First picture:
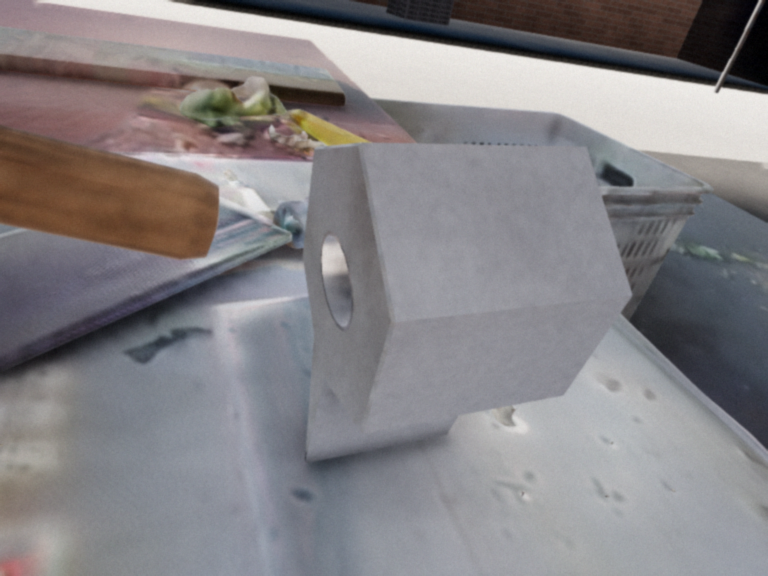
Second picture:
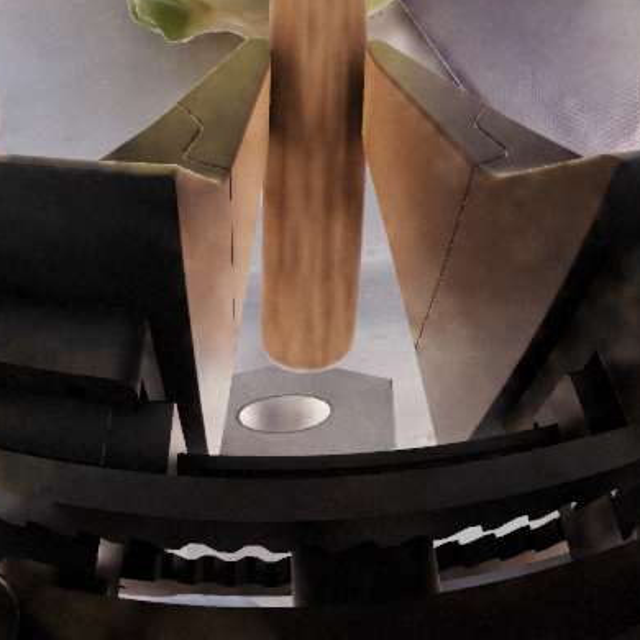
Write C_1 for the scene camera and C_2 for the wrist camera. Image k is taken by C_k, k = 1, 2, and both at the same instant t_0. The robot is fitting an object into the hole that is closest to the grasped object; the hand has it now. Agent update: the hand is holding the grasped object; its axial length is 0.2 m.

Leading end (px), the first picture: (216, 222)
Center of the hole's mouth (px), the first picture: (335, 280)
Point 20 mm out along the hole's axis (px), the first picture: (241, 287)
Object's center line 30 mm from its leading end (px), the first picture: (42, 182)
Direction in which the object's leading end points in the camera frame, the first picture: [0.89, 0.18, 0.41]
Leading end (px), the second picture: (306, 356)
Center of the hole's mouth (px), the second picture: (284, 413)
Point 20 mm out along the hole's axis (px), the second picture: (278, 350)
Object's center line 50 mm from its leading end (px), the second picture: (313, 166)
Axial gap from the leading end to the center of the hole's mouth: 23.7 mm
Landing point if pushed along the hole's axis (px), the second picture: (313, 435)
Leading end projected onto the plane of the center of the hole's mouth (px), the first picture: (331, 218)
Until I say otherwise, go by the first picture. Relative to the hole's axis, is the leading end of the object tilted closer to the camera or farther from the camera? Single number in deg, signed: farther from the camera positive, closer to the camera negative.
3
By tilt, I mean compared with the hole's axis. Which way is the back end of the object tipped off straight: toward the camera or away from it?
The back end is tipped toward the camera.
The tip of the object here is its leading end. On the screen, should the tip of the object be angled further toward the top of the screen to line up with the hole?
Yes
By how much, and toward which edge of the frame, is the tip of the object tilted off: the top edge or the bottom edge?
15° toward the bottom edge
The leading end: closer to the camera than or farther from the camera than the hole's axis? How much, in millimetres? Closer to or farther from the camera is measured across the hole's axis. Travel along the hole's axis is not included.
Closer, 0.2 mm
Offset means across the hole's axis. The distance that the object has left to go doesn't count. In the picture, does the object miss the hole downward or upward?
It misses upward in the picture.
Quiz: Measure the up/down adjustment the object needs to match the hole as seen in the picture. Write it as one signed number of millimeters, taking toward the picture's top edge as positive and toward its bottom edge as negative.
-13.5 mm
